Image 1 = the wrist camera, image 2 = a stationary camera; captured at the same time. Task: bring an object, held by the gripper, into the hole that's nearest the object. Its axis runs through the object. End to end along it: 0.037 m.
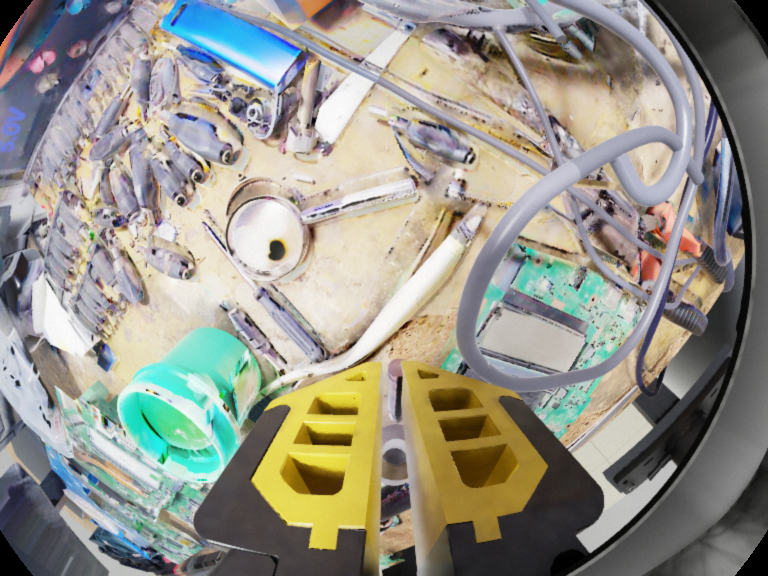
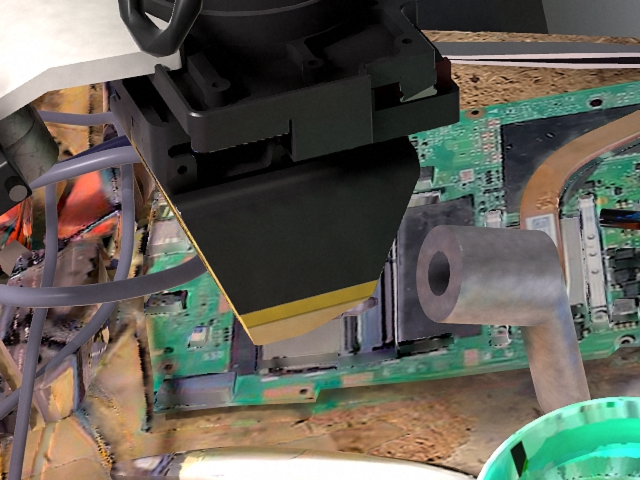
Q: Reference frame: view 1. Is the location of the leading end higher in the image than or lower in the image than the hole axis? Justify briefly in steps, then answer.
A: Leading end at [397, 421], hole at [396, 451]
Gap along the axis ≈ 15.4 mm
Pushed straight in, it lands at [395, 431]
Its miss has a component of 20.6 px toward the top of the picture
Scale that way ≈ 2.22 px/mm
Offset = 20.6 / 2.22 = 9.3 mm
Answer: higher
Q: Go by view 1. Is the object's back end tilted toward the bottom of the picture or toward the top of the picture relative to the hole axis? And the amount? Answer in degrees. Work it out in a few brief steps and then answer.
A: Leading end at [397, 421]
30 mm back along its center line: [398, 379]
If it were straight, that would be at [400, 395]
The difference has a component of 16.0 px toward the top of the picture
At about 2.99 px/mm, that's 16.0 / 2.99 = 5.4 mm
Its back end leans asin(5.4 / 30) = 10° that way, so its leading end points toward the bottom of the picture
Answer: 10 degrees up
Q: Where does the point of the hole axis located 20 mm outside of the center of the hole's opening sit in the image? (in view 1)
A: [398, 442]
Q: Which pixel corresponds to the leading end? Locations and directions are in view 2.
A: [376, 301]
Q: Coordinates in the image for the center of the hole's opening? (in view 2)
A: [438, 273]
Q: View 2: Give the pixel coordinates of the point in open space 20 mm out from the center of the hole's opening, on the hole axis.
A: [370, 270]
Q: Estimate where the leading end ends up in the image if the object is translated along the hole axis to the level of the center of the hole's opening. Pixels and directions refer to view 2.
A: [428, 303]
